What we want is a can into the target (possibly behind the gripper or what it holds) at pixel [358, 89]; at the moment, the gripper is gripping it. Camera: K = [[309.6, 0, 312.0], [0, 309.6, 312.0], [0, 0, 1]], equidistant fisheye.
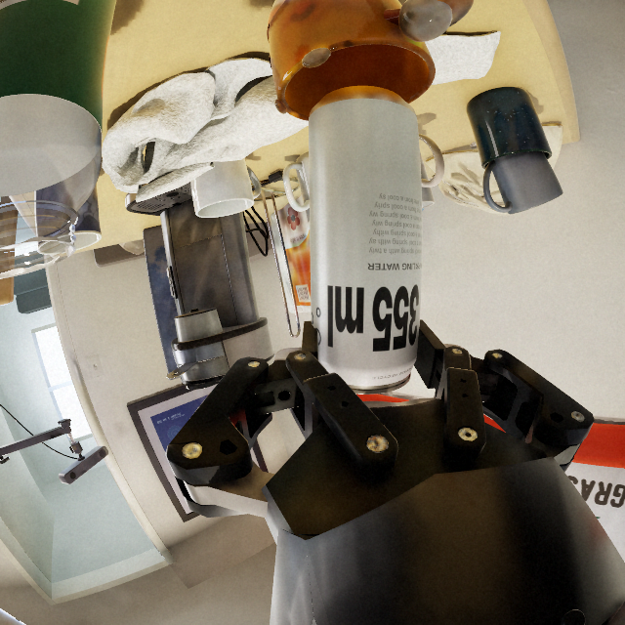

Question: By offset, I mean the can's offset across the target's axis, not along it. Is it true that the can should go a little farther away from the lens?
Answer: No
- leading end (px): [361, 104]
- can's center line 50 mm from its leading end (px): [365, 190]
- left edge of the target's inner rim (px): [289, 109]
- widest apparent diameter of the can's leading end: 87 px
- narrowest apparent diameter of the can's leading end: 37 px
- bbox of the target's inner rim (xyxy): [284, 44, 429, 121]
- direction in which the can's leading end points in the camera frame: [-0.01, -0.98, -0.20]
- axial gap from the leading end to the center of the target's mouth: 7.8 mm
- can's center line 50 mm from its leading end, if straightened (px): [384, 187]
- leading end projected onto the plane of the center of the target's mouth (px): [358, 93]
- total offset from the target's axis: 4.9 mm
